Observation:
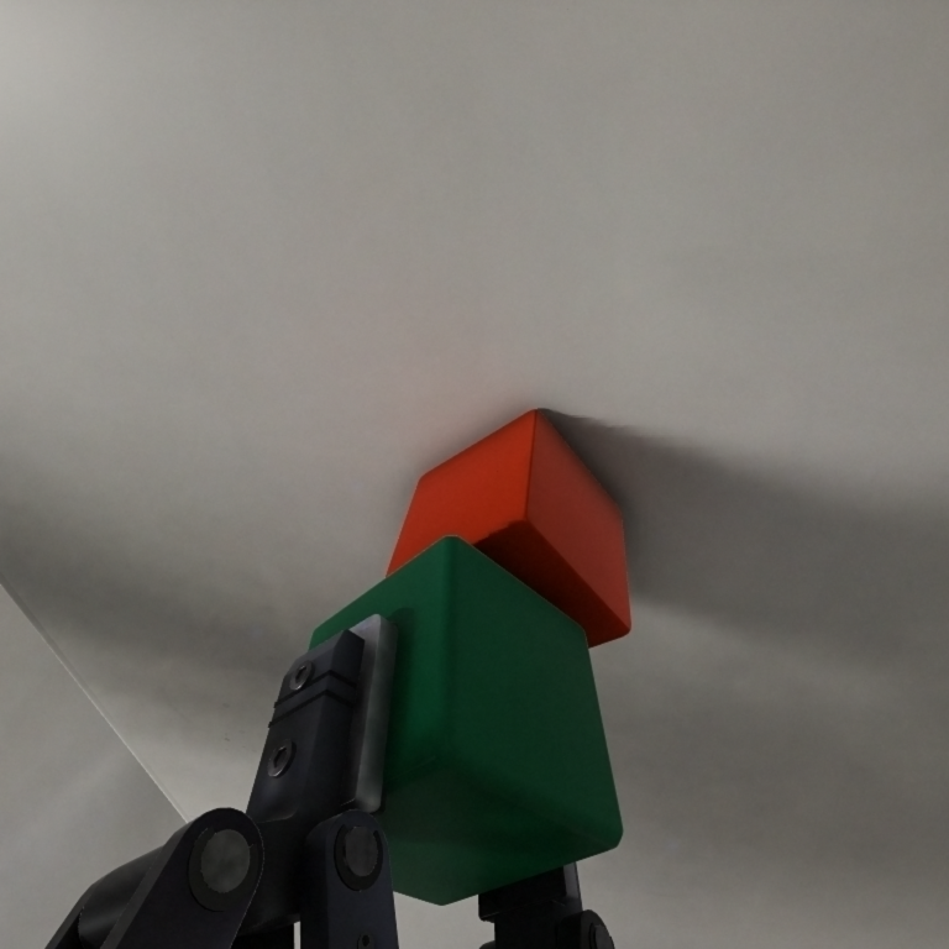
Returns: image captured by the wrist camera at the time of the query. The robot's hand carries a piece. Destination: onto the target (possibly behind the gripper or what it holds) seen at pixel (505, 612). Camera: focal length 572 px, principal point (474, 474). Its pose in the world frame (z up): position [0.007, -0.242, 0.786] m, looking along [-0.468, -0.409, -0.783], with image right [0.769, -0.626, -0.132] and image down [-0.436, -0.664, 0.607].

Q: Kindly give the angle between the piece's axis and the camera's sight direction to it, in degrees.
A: 53
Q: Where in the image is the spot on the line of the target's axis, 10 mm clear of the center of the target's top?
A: (502, 643)
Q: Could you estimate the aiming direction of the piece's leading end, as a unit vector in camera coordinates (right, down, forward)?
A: [-0.02, -0.61, 0.79]
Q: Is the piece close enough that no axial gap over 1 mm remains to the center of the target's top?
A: no
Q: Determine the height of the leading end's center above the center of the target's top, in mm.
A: 9
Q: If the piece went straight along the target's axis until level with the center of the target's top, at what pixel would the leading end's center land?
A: (455, 599)
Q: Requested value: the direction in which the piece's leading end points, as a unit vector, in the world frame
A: [-0.11, 0.09, -0.99]
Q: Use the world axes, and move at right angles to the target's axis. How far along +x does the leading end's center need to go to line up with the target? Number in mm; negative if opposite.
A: 9
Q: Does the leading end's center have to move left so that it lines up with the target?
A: no
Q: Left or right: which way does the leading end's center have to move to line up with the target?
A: right
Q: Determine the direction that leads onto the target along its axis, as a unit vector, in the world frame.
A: [0.00, 0.00, -1.00]
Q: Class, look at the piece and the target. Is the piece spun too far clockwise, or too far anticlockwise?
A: anticlockwise
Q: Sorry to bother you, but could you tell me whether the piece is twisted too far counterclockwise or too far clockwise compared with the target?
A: Counterclockwise
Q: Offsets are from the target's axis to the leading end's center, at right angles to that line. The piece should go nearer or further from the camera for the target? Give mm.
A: Further, 2 mm.
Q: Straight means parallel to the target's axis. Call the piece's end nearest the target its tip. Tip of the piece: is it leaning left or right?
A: Left.
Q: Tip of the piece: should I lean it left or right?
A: Right.
